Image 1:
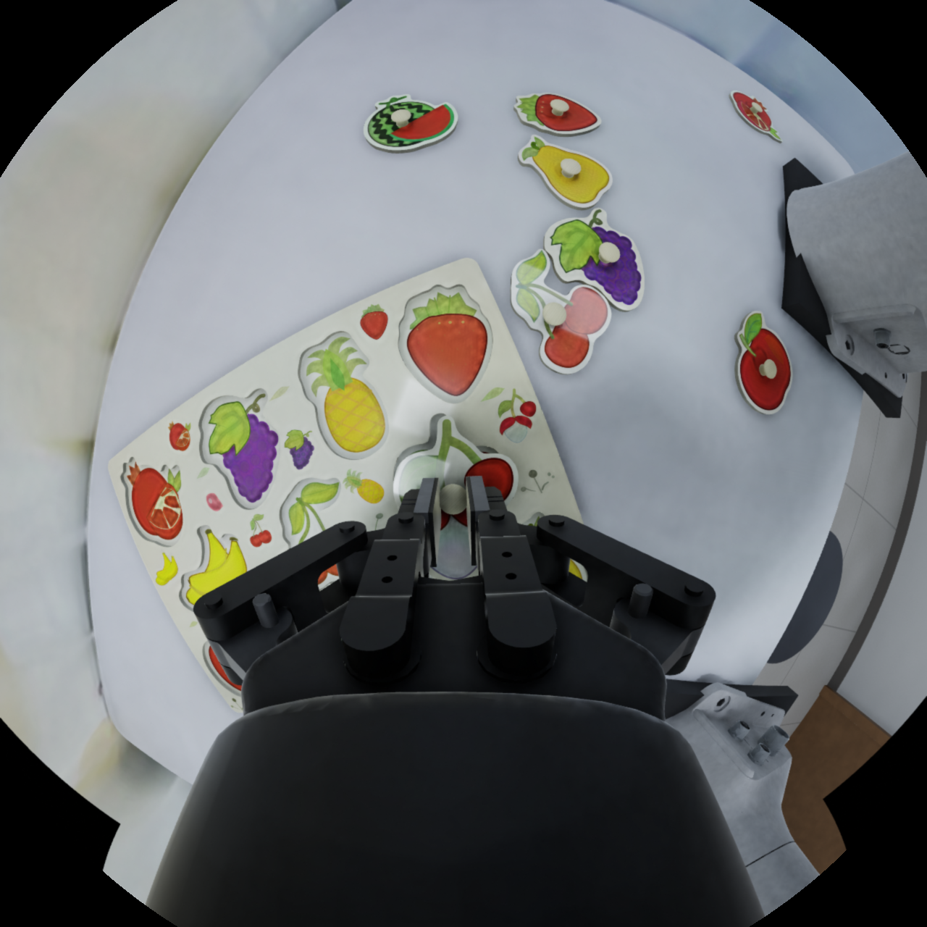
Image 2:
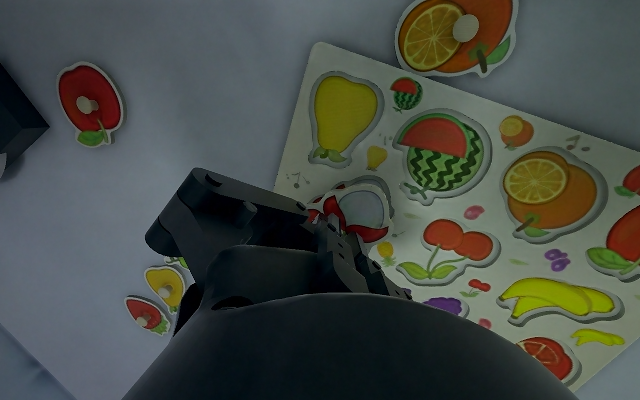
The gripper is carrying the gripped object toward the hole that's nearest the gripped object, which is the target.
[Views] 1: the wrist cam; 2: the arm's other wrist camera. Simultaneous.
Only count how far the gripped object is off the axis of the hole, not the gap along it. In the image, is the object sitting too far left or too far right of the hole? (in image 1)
Right
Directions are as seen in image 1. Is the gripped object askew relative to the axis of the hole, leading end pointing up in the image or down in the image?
down
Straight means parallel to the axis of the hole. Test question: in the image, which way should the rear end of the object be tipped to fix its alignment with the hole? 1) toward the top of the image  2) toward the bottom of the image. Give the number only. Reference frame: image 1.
2
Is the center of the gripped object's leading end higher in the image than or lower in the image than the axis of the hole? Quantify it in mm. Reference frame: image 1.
lower, 0.8 mm
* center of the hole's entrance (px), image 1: (444, 490)
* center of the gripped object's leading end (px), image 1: (450, 503)
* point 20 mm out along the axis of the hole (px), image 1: (442, 498)
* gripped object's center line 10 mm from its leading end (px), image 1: (449, 505)
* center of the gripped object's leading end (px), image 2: (342, 228)
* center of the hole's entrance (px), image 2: (348, 217)
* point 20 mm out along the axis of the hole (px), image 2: (346, 228)
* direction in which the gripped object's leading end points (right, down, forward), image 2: [0.24, -0.40, 0.88]
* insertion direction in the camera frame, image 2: [0.19, -0.34, 0.92]
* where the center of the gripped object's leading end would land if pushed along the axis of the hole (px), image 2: (345, 213)
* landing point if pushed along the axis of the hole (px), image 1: (451, 492)
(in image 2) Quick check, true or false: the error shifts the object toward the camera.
True
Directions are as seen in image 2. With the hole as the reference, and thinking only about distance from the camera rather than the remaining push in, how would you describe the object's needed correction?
Further from the camera
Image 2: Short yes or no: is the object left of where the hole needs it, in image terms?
Yes
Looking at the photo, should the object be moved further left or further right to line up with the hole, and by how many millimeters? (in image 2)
Further right, 2.9 mm
